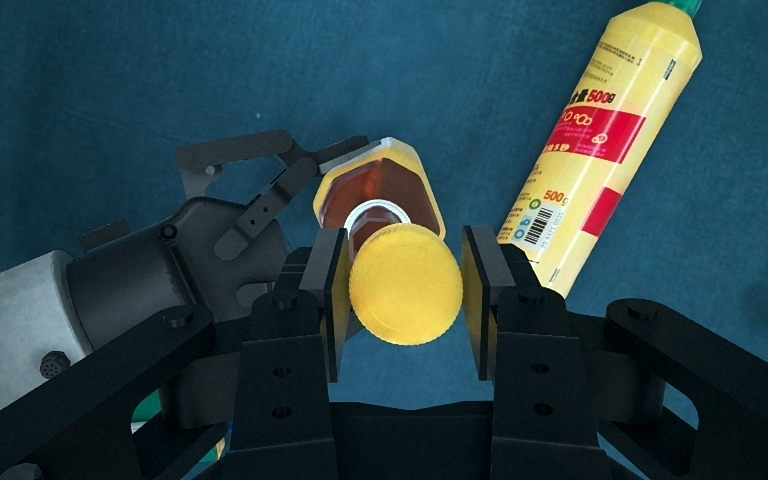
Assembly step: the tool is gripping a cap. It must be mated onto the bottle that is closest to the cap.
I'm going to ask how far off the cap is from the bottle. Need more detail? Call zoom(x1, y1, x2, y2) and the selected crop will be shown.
zoom(260, 140, 490, 370)
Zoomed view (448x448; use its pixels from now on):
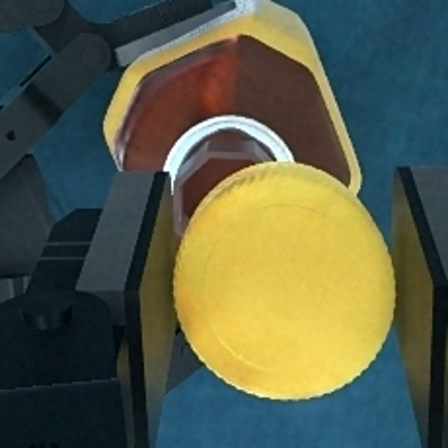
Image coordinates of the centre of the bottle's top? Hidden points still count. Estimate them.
(228, 208)
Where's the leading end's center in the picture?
(285, 265)
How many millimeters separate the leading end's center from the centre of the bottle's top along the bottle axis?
Hard to tell when looking along the axis: about 58 to 83 mm. A side view would help.
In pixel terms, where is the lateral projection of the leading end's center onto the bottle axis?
(215, 318)
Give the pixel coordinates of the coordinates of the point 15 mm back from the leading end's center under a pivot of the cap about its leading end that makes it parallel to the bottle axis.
(287, 296)
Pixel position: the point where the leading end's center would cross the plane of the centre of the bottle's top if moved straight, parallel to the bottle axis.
(278, 170)
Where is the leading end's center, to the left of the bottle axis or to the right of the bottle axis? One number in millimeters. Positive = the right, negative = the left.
9.9
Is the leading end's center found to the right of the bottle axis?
Yes
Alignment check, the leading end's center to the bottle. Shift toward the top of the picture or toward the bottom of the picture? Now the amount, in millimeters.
Down, 7.9 mm
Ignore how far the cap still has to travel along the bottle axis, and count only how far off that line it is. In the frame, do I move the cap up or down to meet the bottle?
down
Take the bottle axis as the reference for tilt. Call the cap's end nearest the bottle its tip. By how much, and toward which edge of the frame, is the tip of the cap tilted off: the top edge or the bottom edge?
7° toward the bottom edge
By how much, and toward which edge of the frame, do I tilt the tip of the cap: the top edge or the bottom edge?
7° toward the top edge
